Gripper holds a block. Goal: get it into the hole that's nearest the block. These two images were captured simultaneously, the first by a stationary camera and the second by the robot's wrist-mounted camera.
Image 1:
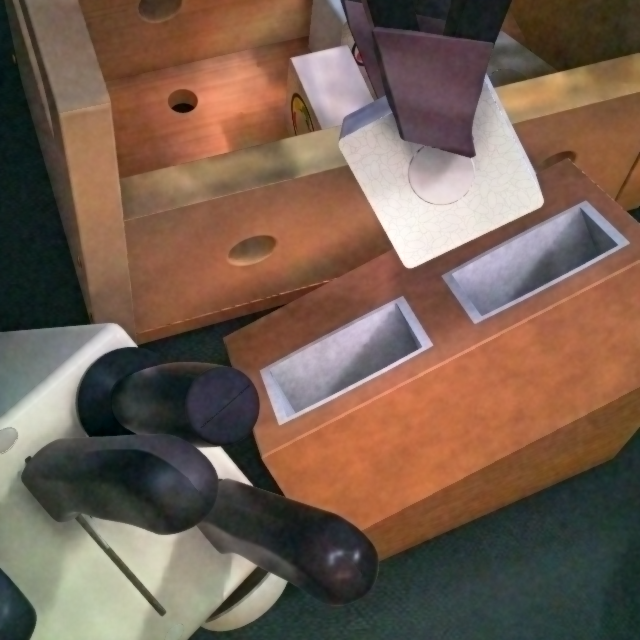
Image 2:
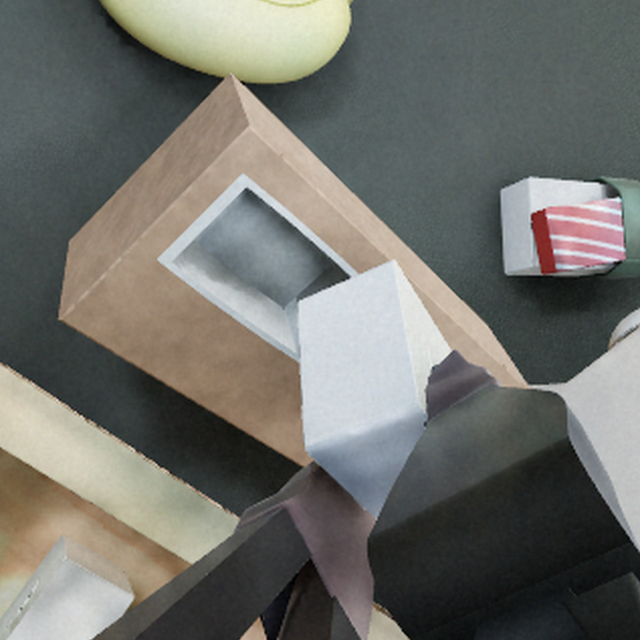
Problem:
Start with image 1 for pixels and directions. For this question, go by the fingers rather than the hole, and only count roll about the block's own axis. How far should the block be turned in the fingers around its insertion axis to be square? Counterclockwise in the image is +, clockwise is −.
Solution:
8°

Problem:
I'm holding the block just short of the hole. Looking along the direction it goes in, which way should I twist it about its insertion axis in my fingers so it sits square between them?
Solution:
Counterclockwise

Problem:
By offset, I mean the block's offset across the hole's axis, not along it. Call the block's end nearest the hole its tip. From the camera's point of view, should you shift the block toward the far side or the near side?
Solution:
The far side

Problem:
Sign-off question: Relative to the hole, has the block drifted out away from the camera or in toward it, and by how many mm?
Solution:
In toward the camera, 16.3 mm

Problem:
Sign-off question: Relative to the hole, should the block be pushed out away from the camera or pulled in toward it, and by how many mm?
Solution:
Out away from the camera, 16.3 mm

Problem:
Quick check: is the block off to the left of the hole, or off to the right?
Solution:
It's off to the left.

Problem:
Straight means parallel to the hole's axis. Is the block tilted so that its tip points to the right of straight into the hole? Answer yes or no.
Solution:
yes

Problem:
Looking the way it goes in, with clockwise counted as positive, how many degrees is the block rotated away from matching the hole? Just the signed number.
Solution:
+13

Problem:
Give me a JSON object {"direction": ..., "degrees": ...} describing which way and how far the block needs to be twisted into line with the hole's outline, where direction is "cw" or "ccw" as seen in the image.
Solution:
{"direction": "ccw", "degrees": 13}

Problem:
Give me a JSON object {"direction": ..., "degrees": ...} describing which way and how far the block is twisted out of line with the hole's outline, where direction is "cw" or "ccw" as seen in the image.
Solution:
{"direction": "cw", "degrees": 13}

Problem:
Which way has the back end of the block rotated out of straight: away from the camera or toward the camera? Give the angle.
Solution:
Away from the camera, 13°

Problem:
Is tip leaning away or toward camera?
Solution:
toward
